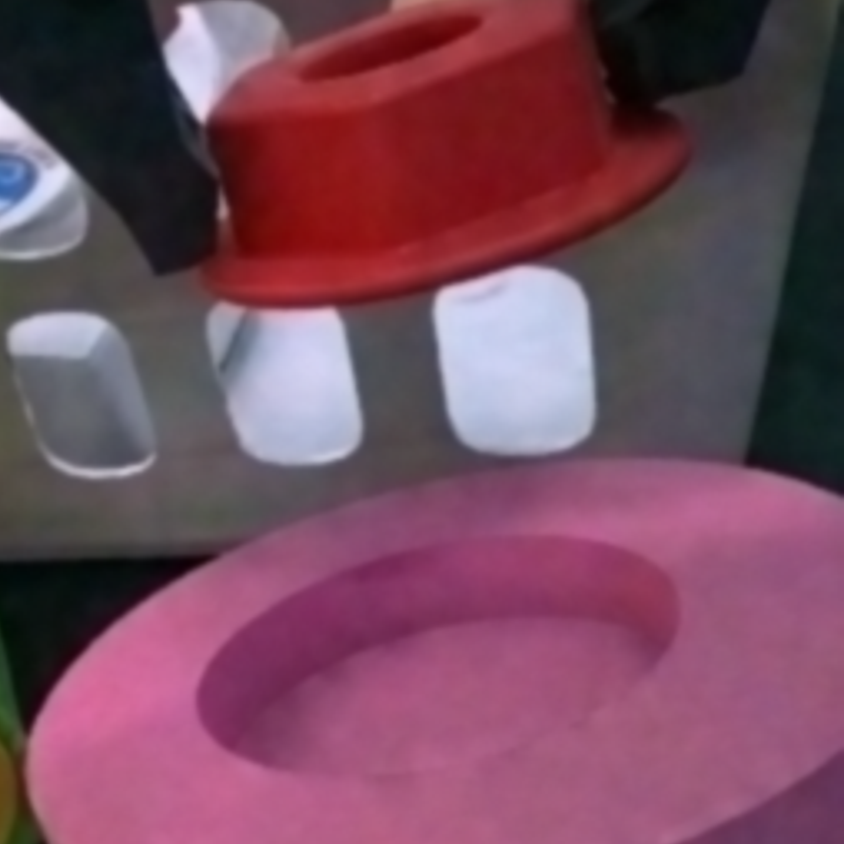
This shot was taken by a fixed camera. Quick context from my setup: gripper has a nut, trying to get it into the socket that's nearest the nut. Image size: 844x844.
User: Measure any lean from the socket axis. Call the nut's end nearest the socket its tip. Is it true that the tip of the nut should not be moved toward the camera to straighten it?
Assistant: No

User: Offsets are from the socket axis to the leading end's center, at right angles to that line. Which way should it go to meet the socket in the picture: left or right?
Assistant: Left

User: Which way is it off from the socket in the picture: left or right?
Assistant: Right

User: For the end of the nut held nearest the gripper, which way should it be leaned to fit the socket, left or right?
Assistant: left

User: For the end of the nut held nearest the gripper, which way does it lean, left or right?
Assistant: right

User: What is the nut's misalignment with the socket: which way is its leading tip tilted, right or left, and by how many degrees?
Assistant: Left, 2 degrees

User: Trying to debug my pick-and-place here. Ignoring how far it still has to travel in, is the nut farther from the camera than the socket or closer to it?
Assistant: Farther
